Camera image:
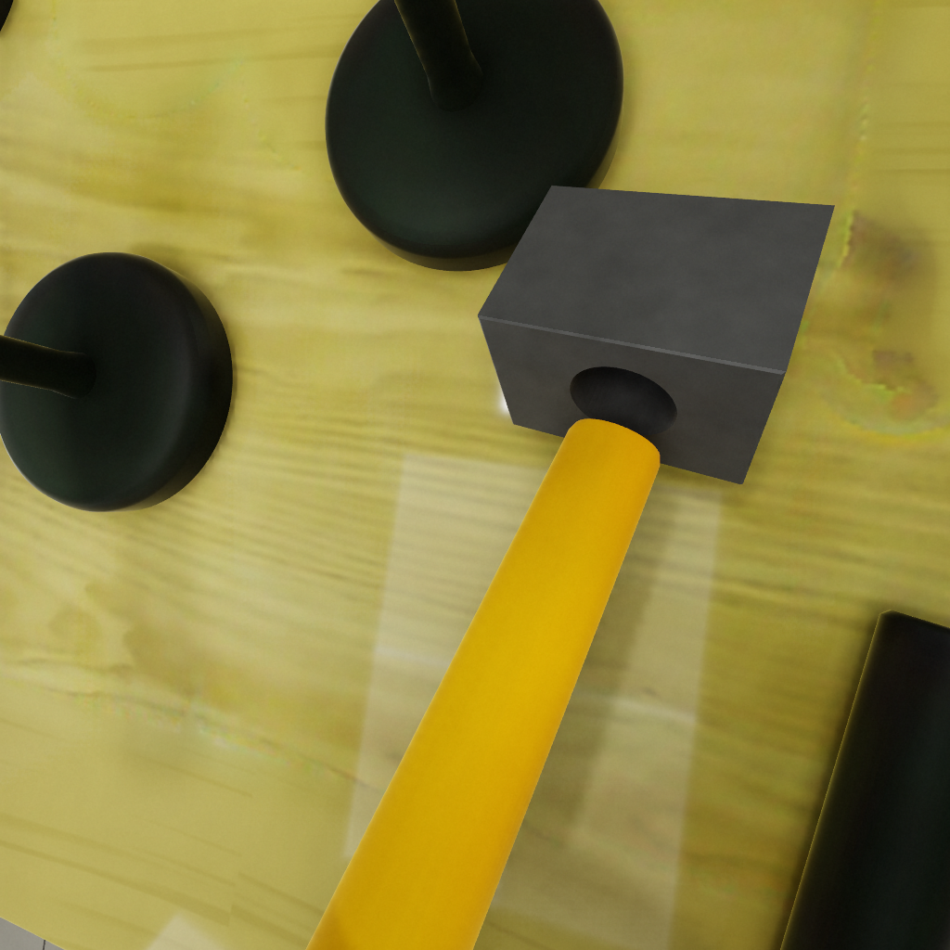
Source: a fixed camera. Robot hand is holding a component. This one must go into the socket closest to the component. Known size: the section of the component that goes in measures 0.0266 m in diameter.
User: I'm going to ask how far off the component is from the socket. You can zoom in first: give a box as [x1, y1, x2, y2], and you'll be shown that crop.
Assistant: [360, 240, 890, 770]
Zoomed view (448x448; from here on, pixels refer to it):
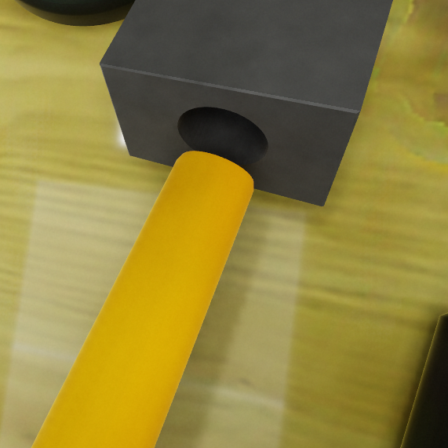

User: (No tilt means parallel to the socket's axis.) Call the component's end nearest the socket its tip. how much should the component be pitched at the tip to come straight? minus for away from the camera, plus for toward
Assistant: -8°

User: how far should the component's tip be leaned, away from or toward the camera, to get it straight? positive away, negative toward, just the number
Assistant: +8°

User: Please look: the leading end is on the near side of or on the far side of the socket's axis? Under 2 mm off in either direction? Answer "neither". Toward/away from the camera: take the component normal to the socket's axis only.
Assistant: Far side

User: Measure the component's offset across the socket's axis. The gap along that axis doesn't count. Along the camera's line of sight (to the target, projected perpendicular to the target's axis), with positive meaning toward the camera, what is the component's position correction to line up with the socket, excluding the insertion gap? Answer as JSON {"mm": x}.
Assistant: {"mm": 5.8}

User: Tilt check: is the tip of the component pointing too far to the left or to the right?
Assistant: right

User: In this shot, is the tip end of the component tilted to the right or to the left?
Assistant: It's tilted to the right.

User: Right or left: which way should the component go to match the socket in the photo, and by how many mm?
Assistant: Left, 2.5 mm
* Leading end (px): (217, 168)
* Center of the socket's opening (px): (221, 137)
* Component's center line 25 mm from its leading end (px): (184, 242)
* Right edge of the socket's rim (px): (266, 154)
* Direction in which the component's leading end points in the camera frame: [0.44, -0.88, 0.20]
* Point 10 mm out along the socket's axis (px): (209, 164)
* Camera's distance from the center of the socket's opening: 14.5 cm
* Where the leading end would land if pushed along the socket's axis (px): (224, 150)
